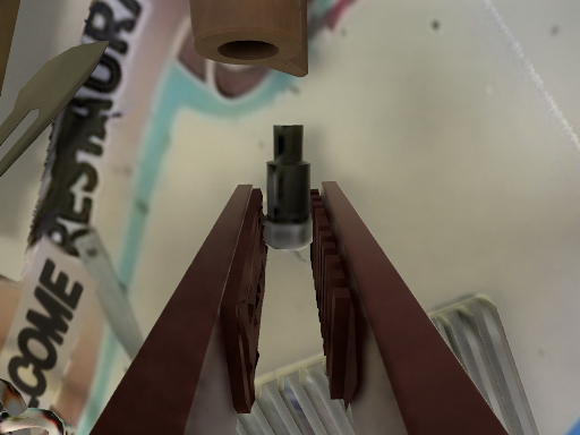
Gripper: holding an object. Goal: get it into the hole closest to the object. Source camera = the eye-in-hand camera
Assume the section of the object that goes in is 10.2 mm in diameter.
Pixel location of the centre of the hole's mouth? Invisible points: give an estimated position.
(248, 51)
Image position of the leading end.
(288, 124)
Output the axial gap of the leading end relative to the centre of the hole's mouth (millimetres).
14
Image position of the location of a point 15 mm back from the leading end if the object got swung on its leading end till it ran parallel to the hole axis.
(290, 192)
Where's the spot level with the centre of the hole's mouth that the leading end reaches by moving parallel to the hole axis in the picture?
(286, 52)
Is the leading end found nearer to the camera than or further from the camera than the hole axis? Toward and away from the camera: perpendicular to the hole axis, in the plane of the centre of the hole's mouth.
Further
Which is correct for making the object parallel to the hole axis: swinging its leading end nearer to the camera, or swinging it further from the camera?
Further
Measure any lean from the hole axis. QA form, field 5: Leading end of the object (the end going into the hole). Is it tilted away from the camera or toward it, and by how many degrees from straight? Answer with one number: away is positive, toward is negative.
-6°
